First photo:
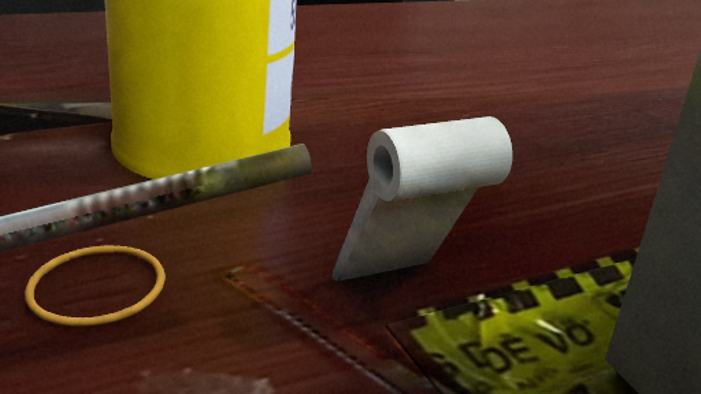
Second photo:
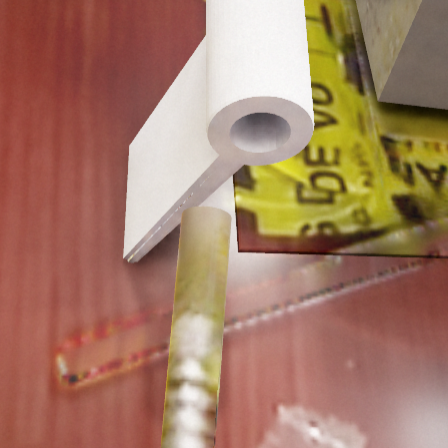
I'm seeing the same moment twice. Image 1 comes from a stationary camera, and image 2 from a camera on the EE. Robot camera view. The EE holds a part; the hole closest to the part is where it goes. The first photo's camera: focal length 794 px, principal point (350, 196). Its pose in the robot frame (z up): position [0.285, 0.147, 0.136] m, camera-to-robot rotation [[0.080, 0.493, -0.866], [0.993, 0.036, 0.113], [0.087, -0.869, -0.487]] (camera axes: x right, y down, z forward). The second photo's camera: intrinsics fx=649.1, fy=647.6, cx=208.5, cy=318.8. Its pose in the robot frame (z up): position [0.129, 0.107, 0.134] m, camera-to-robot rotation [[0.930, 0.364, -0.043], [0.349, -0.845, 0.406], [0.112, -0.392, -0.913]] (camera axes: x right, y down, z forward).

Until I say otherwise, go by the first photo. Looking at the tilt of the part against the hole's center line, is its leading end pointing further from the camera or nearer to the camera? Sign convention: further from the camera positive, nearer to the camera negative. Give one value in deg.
-7

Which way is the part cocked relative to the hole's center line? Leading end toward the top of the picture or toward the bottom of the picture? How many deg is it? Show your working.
Leading end at (306, 158)
50 mm back along its center line: (88, 214)
If it were straight, that would be at (84, 188)
The difference has a component of 26.3 px toward the bottom of the picture
At about 4.72 px/mm, that's 26.3 / 4.72 = 5.6 mm
Its back end leans asin(5.6 / 50) = 6° that way, so its leading end points toward the top of the picture
Final answer: 6 deg up

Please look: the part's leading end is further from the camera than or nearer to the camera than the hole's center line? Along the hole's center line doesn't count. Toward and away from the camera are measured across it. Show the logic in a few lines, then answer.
The first photo: leading end at (306, 158), hole at (383, 165)
The second photo: leading end at (206, 216), hole at (260, 133)
Let g be the gap along the axis, d the offset away from the first photo's camera, and s the offset downward in the first photo
s ≈ -4.1 mm
In the first photo it looks 17.5 mm out along the axis: 0.89 g + 0.46 d + 0.01 s = 17.5
In the second photo it looks -8.3 mm across the axis (right is positive): -0.95 d + 0.3 s = -8.3
Solving: g = 15.9 mm, d = 7.4 mm
Final answer: further

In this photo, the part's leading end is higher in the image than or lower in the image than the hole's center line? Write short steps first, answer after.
Leading end at (306, 158), hole at (383, 165)
Gap along the axis ≈ 15.8 mm
Pushed straight in, it lands at (366, 150)
Its miss has a component of 17.1 px toward the top of the picture
Scale that way ≈ 4.2 px/mm
Offset = 17.1 / 4.2 = 4.1 mm
Final answer: higher
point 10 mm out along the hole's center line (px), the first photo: (344, 171)
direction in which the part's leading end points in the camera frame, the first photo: [0.92, -0.25, 0.29]
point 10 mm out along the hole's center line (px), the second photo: (262, 186)
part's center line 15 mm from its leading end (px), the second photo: (199, 314)
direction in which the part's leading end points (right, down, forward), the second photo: [0.07, -0.97, 0.25]
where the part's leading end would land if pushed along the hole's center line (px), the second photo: (206, 130)

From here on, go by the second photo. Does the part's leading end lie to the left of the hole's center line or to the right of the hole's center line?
left

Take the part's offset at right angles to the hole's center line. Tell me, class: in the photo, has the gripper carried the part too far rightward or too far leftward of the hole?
It has carried it too far leftward.
